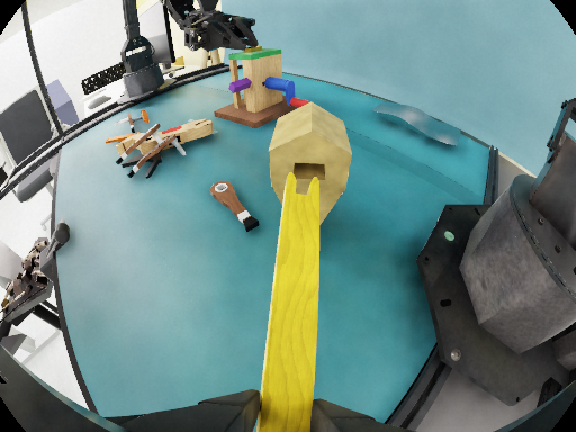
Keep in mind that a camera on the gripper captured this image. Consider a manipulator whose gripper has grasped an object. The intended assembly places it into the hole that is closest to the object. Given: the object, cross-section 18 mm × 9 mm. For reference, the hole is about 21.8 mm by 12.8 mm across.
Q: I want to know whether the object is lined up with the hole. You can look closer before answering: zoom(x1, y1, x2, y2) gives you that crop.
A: zoom(230, 110, 400, 280)
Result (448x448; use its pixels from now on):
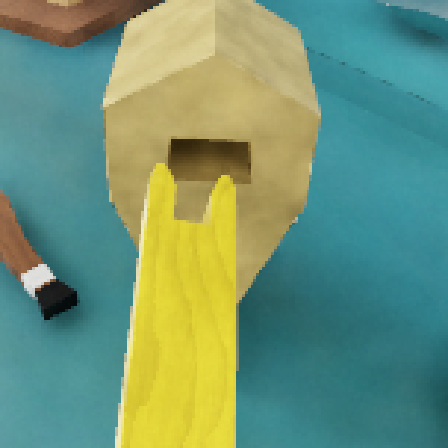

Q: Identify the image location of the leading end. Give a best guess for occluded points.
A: [190, 179]

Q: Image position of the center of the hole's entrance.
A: [209, 161]

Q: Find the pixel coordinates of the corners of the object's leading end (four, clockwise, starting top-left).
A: [156, 160], [231, 174], [223, 197], [151, 184]

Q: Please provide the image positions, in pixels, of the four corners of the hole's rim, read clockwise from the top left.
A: [165, 137], [255, 142], [251, 184], [165, 179]

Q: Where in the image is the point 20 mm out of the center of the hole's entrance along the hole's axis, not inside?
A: [208, 214]

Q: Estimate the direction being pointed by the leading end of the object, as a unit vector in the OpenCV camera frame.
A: [0.08, -0.80, 0.60]

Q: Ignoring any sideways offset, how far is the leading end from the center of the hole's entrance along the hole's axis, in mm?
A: 17.3 mm

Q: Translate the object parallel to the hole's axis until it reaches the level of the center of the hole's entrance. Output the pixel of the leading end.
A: [193, 135]

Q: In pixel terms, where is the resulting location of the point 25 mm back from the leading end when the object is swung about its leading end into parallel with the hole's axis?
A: [185, 261]

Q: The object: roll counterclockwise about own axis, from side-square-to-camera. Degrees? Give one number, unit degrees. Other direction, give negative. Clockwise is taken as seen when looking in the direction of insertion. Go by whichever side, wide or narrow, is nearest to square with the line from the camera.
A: -9

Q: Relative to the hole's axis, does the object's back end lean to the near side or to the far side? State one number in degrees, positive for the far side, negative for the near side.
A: 6

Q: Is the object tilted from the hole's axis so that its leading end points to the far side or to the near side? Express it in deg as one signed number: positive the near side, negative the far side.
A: 6

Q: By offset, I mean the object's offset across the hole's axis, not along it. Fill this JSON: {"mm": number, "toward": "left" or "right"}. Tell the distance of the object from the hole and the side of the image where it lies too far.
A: {"mm": 4.1, "toward": "left"}

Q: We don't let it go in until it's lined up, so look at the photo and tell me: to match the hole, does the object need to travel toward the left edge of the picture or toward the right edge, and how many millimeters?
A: Toward the right edge, 4.1 mm

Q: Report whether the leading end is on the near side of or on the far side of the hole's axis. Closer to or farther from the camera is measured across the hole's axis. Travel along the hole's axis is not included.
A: Near side

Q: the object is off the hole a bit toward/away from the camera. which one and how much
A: toward, 7.5 mm

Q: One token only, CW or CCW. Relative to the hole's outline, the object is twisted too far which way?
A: CW

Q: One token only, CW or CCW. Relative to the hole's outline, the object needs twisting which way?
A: CCW
